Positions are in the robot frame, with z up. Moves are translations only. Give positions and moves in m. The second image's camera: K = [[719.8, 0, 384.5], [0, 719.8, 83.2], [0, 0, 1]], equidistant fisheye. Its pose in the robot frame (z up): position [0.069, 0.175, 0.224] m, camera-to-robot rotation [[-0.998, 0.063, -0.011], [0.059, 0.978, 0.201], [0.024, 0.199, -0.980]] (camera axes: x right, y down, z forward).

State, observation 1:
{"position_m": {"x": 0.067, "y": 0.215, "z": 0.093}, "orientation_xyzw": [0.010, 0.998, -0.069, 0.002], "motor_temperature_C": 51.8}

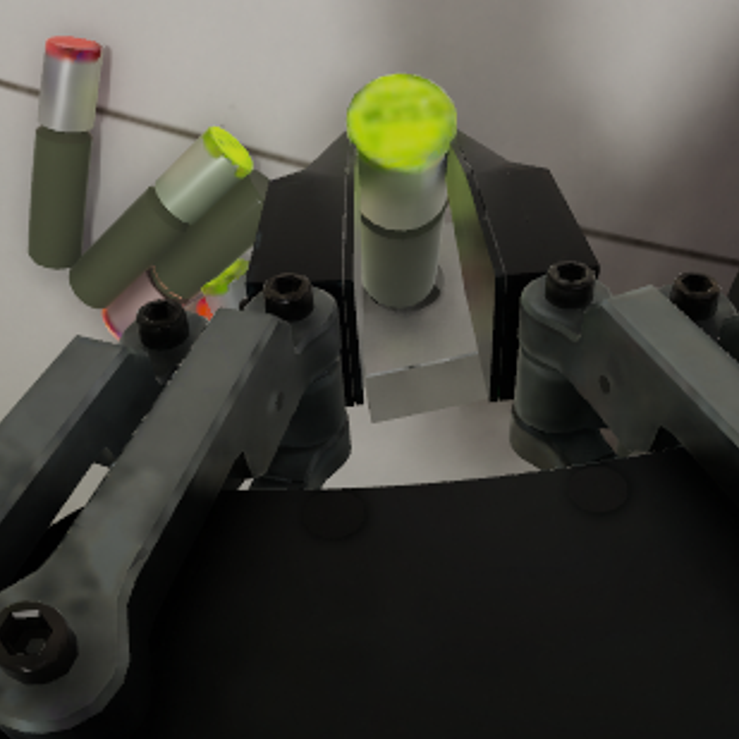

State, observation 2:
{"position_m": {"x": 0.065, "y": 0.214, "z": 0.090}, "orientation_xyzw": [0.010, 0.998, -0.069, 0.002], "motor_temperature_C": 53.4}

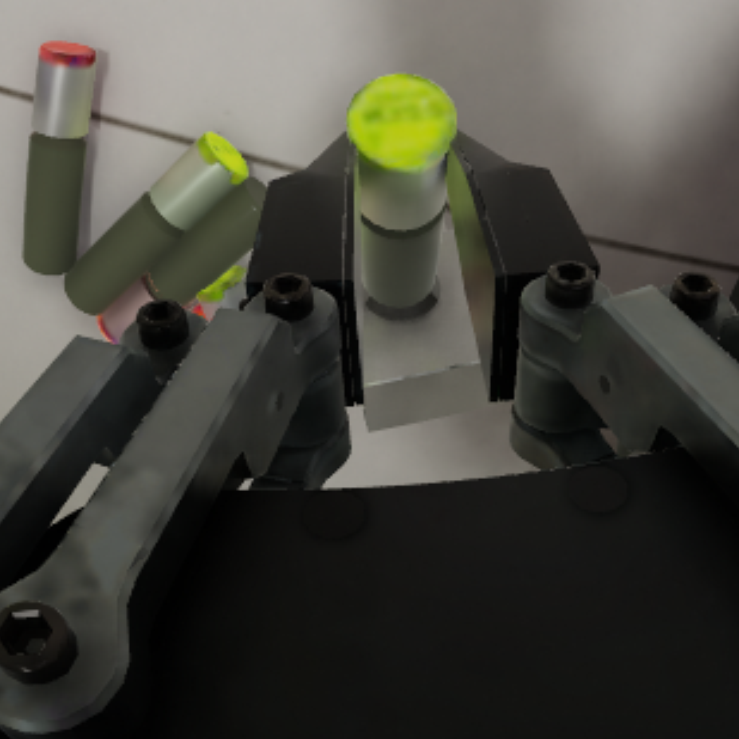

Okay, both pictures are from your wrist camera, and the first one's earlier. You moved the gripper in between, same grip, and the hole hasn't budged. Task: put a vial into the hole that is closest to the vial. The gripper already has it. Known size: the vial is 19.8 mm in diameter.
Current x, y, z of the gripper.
{"x": 0.065, "y": 0.214, "z": 0.090}

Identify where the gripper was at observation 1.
{"x": 0.067, "y": 0.215, "z": 0.093}

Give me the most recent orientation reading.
[0.010, 0.998, -0.069, 0.002]

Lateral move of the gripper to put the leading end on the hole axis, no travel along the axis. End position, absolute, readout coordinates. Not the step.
{"x": 0.065, "y": 0.215, "z": 0.091}
